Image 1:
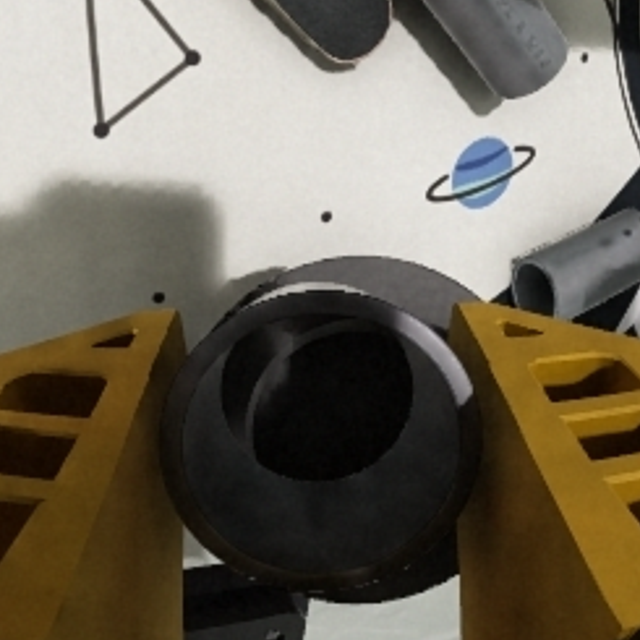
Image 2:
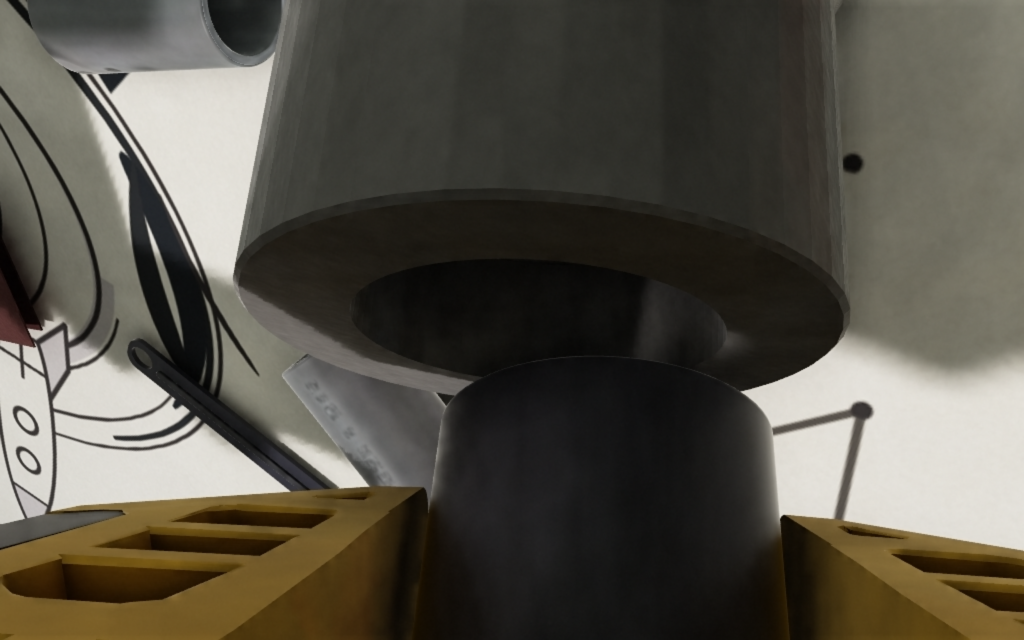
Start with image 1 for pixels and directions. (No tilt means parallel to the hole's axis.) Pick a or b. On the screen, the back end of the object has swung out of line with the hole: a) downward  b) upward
a

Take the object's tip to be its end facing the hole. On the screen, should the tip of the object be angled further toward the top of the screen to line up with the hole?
No

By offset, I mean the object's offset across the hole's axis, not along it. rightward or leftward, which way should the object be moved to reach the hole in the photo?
rightward

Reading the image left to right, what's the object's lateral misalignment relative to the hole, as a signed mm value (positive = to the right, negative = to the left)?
-7.5 mm

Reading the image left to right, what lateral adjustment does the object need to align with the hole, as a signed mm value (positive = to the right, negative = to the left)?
+7.5 mm

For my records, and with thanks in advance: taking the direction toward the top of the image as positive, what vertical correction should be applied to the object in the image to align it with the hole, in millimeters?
-6.1 mm

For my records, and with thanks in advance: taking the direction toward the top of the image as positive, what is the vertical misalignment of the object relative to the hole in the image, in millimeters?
+6.1 mm
